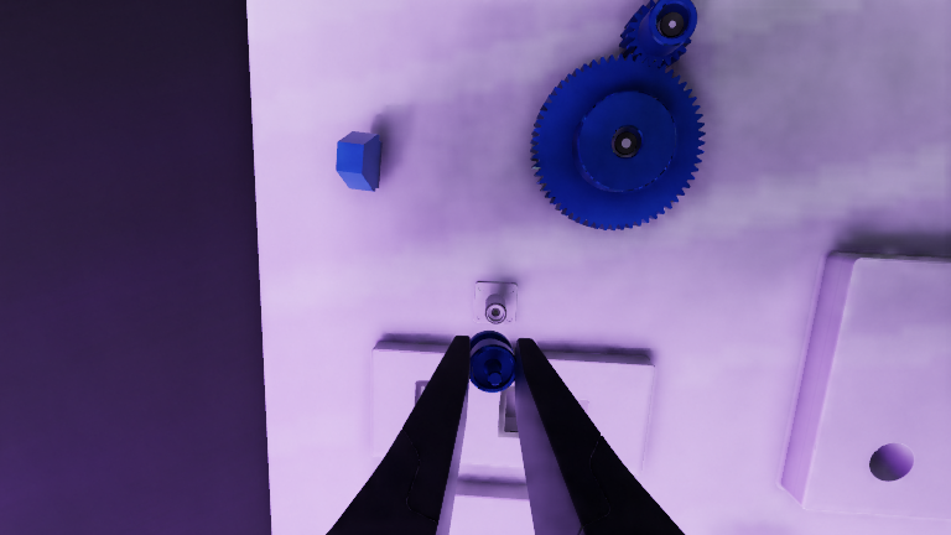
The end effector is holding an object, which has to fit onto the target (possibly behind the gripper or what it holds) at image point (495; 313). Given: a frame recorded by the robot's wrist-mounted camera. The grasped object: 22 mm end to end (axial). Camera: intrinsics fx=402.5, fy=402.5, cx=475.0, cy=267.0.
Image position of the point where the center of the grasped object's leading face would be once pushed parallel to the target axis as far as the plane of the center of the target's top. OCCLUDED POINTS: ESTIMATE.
[489, 322]

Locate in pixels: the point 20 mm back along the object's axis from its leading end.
[494, 375]

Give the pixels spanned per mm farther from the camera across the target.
2.5

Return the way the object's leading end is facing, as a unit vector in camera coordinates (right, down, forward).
[-0.04, -0.09, 1.00]

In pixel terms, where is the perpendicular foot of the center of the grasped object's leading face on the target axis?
[496, 342]

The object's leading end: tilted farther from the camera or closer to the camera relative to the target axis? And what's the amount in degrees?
Farther, 5.0°

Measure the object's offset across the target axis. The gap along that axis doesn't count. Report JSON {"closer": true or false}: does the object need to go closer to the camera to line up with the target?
{"closer": true}

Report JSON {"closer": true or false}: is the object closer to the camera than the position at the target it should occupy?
{"closer": false}

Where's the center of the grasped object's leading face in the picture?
[488, 352]

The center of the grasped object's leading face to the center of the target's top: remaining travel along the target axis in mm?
31 mm

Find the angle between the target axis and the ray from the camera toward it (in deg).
16.5°

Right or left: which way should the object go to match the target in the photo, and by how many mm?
Right, 3 mm

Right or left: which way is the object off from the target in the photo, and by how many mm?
Left, 3 mm

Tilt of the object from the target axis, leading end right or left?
Left

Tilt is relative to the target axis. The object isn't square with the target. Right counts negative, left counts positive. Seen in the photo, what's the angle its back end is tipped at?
-4.7°
